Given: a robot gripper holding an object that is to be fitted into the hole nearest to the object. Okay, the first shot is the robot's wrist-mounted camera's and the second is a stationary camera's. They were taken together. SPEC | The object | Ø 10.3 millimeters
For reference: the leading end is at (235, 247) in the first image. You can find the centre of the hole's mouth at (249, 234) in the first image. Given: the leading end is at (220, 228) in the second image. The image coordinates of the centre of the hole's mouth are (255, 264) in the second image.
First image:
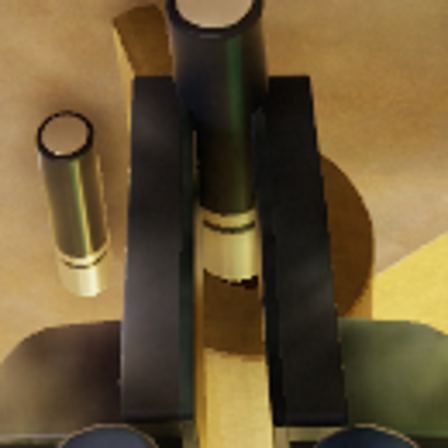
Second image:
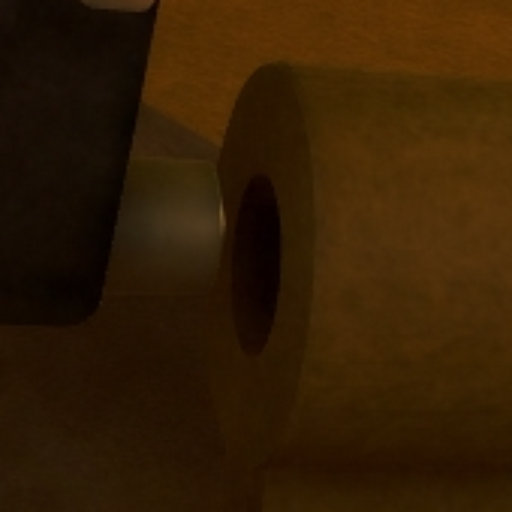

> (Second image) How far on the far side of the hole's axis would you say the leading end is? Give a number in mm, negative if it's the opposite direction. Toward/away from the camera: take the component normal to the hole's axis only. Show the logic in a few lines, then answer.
The second image: leading end at (220, 228), hole at (255, 264)
The first image: leading end at (235, 247), hole at (249, 234)
Let g be the gap along the axis, d the offset away from the second image's camera, and s the offset downward in the second image
s ≈ -2.7 mm
In the second image it looks 2.7 mm out along the axis: 0.96 g + 0.27 d = 2.7
In the first image it looks -1.9 mm across the axis (right is positive): 0.89 d - 0.45 s = -1.9
Solving: g = 3.8 mm, d = -3.5 mm
So: -3.5
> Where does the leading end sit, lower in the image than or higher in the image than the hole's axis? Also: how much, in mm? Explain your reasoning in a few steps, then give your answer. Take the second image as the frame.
Leading end at (220, 228), hole at (255, 264)
Gap along the axis ≈ 3.8 mm
Pushed straight in, it lands at (269, 230)
Its miss has a component of 35.0 px toward the top of the picture
Scale that way ≈ 12.99 px/mm
Offset = 35.0 / 12.99 = 2.7 mm
So: 2.7 mm higher
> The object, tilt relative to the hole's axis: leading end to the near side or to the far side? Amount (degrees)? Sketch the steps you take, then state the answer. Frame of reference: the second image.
If it were straight, the object would be seen about 76° from end-on
It's seen about 76° from end-on
Its rear end leans 76 - 76 = 0°
So: 0°
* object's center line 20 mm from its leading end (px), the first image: (226, 147)
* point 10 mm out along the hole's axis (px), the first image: (246, 190)
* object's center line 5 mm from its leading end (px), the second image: (155, 226)
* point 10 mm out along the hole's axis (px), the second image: (127, 259)
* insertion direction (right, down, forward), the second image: [0.93, 0.06, 0.37]
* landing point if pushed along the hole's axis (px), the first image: (236, 264)
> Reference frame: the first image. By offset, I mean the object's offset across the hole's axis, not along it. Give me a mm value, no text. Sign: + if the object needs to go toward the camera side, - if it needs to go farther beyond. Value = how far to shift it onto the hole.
-4.0
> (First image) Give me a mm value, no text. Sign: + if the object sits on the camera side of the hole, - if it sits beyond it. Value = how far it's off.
4.0
